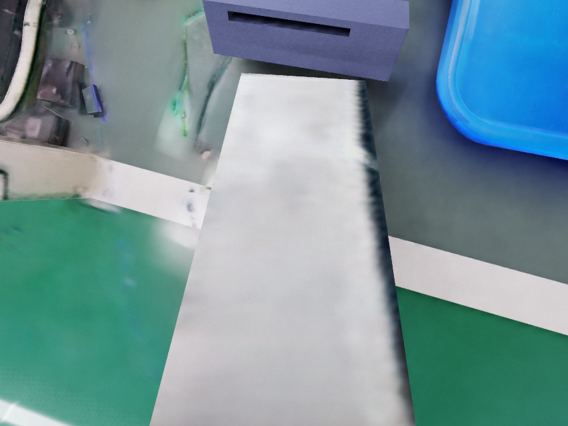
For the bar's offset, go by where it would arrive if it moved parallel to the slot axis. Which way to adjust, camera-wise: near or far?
Near.

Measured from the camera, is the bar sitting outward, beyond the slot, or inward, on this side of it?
Outward

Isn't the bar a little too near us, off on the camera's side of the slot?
No

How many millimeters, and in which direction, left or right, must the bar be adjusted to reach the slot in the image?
21.0 mm, left

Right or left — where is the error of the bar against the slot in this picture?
Right

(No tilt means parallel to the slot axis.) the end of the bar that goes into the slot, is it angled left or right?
left

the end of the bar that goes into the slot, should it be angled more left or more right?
right

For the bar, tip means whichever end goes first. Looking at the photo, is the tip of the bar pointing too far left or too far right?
It's pointing too far left.

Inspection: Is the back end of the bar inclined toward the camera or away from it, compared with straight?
The back end is inclined 4° toward the camera.

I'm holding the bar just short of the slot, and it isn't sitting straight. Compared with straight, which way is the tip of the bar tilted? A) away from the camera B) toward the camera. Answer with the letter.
A

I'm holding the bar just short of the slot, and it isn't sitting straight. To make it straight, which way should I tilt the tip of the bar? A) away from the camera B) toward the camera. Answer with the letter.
B
